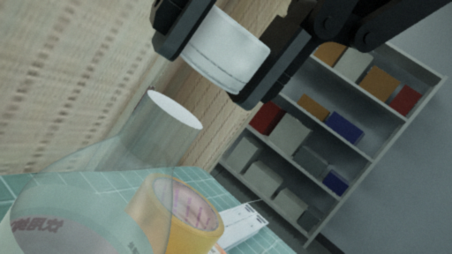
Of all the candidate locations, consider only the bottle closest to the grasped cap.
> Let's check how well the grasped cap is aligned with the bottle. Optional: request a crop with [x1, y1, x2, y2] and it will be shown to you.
[120, 10, 300, 190]
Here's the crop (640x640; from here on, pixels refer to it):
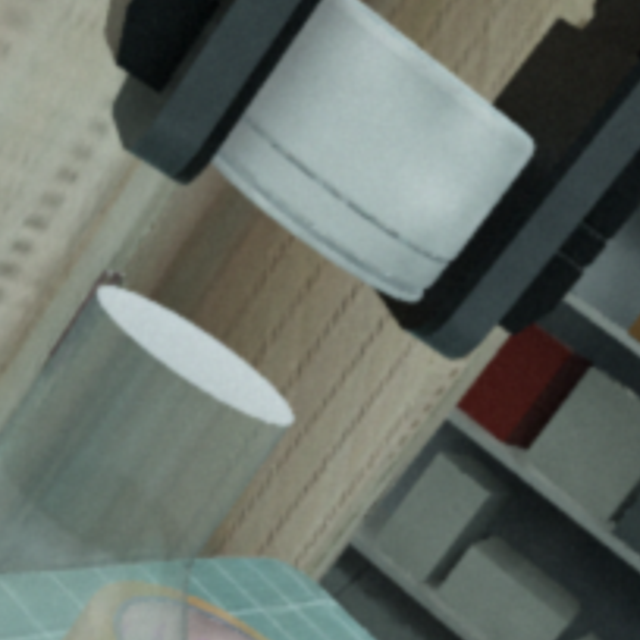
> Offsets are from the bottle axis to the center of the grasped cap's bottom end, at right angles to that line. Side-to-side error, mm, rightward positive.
1 mm
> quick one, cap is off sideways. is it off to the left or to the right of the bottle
to the right
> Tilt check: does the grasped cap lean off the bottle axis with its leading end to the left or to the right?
Left
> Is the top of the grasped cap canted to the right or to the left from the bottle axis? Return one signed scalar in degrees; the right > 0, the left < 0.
2
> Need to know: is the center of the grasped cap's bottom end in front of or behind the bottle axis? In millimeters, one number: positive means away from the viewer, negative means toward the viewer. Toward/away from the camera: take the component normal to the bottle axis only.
-1
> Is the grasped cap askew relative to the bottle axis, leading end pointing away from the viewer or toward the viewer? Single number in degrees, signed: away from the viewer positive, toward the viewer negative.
4
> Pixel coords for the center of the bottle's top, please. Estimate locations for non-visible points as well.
(197, 354)
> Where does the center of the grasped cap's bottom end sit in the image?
(305, 214)
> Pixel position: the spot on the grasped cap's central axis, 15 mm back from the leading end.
(389, 100)
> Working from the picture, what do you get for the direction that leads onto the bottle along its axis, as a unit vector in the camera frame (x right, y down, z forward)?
[-0.58, 0.80, 0.17]
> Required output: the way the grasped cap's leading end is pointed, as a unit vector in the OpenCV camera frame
[-0.60, 0.76, 0.24]
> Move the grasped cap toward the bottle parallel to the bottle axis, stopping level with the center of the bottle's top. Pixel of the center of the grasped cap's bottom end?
(203, 361)
